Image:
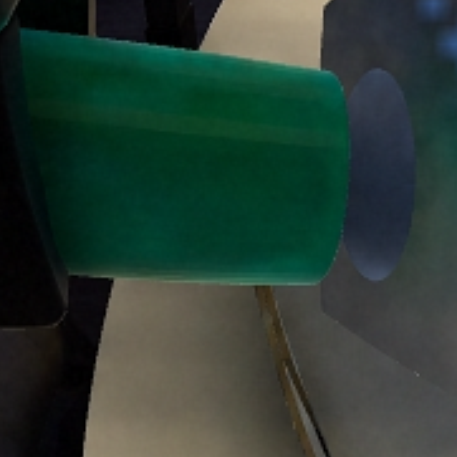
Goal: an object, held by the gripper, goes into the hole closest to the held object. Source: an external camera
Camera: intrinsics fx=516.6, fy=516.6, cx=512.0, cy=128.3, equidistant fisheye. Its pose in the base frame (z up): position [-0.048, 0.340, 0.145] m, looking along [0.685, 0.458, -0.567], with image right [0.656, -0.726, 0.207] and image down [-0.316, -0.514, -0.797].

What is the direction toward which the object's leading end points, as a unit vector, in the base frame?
[0.89, -0.36, -0.26]
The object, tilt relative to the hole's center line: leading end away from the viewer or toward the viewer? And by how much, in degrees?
1° toward
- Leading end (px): (316, 178)
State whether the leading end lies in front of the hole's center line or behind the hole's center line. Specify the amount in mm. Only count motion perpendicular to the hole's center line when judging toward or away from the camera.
1 mm behind
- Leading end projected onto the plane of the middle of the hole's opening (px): (366, 179)
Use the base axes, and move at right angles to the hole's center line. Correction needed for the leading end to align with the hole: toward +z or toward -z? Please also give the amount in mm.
1 mm +z
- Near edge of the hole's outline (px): (416, 175)
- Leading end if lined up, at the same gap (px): (317, 174)
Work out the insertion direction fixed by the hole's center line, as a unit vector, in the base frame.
[0.92, -0.31, -0.23]
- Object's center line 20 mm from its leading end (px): (183, 166)
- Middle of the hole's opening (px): (367, 175)
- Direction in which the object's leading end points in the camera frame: [0.80, 0.11, 0.59]
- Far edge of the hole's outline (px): (334, 175)
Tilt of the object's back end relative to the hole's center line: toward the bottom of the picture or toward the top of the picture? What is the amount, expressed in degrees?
4° up
